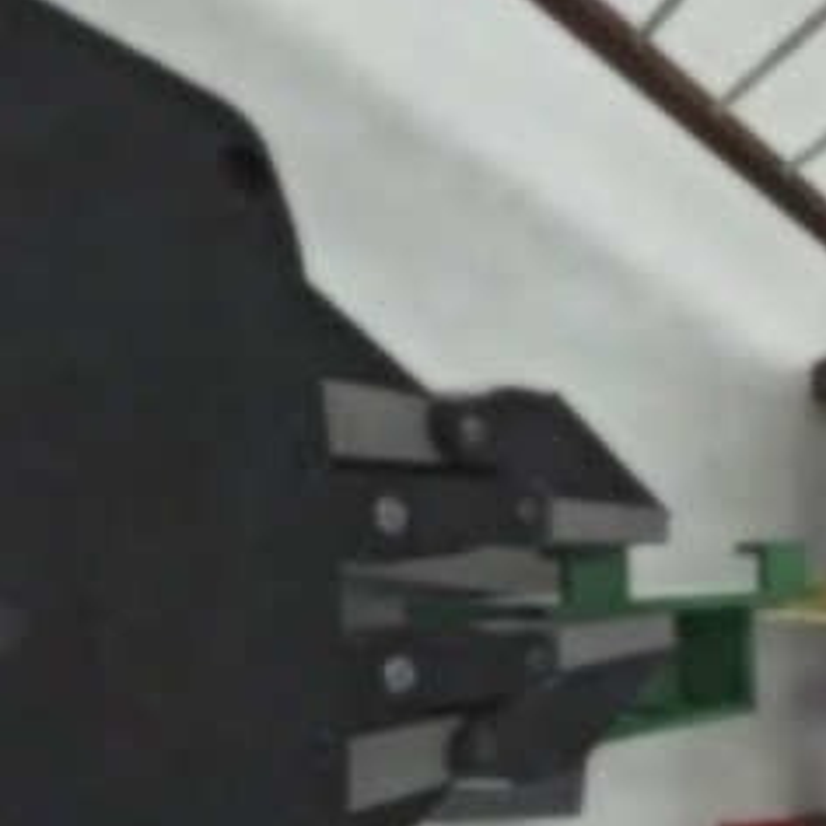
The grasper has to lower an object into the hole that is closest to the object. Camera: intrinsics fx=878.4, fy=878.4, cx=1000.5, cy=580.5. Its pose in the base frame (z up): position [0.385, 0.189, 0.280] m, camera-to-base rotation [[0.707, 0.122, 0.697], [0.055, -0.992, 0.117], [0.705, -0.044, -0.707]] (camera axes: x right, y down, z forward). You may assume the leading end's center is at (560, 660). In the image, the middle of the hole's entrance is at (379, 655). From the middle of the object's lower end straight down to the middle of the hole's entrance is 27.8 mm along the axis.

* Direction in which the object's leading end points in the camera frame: [-0.83, 0.01, 0.55]
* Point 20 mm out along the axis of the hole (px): (398, 657)
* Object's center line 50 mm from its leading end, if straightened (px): (651, 665)
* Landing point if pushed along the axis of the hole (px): (522, 658)

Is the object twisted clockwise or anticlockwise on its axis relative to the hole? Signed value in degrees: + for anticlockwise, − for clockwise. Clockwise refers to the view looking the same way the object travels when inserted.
11

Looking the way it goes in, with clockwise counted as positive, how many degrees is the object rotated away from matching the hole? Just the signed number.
-11

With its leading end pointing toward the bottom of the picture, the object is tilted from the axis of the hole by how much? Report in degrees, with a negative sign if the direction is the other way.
-1

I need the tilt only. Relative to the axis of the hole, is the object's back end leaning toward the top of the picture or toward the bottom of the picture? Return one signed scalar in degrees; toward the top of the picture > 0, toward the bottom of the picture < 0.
-1

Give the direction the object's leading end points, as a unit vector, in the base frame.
[-0.20, 0.01, -0.98]

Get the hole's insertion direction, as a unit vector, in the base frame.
[0.00, 0.00, -1.00]

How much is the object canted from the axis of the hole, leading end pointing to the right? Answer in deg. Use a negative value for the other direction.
-12

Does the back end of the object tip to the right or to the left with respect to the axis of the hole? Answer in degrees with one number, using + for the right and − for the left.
12

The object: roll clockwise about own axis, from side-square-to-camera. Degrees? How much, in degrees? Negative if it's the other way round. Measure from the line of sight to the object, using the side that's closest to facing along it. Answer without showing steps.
-11

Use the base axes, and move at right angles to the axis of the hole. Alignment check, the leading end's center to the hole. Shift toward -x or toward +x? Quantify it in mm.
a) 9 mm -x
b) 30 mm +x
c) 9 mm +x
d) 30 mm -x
d
